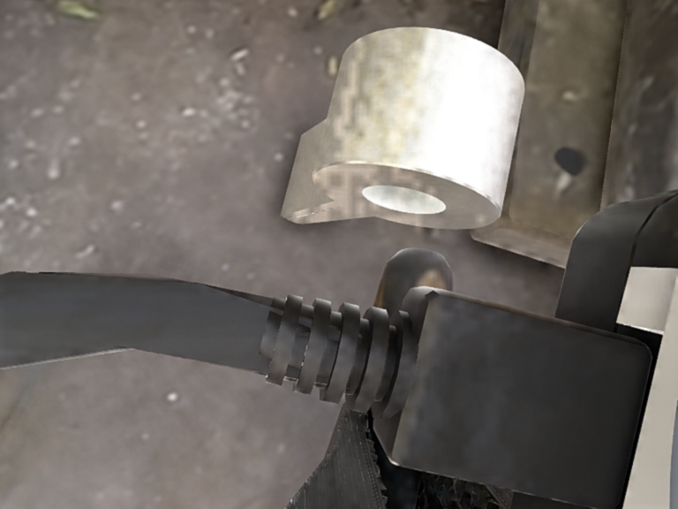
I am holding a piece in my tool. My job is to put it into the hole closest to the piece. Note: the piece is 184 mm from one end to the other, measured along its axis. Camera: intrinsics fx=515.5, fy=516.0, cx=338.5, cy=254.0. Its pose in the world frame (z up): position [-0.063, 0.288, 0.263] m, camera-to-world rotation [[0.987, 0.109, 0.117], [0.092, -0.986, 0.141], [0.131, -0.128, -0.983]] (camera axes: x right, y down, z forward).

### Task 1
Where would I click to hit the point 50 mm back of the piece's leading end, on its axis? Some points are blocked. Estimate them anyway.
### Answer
(394, 419)
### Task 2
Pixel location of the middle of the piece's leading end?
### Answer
(421, 254)
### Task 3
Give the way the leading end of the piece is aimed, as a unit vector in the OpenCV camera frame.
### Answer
[0.21, -0.90, 0.39]
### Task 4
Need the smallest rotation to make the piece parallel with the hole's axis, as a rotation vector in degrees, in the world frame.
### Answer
[14, -2, 1]
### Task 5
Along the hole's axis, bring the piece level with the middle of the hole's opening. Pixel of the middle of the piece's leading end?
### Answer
(431, 209)
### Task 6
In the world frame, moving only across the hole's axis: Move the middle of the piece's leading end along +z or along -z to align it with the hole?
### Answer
+z
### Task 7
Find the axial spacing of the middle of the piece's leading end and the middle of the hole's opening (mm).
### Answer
15 mm
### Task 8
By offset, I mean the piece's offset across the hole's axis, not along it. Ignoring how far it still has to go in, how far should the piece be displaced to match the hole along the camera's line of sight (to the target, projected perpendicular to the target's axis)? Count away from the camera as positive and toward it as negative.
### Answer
-4 mm
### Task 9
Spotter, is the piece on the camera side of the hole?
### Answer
No
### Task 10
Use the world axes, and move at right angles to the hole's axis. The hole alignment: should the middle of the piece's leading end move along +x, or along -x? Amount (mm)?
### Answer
-x, 10 mm
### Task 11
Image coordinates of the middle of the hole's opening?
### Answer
(403, 200)
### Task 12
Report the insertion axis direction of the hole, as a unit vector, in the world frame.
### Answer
[0.14, 0.99, 0.00]
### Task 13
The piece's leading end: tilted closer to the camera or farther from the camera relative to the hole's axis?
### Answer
Farther
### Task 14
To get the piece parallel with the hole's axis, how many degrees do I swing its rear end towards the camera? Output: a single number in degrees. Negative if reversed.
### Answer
-13.8
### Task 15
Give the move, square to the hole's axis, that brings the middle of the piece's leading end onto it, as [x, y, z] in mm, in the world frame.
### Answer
[-9.5, 1.4, 1.4]
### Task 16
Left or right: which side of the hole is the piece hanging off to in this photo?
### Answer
right
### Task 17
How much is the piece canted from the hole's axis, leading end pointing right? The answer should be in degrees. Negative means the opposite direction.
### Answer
-2.0
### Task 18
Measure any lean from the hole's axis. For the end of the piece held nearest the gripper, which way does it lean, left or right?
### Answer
right
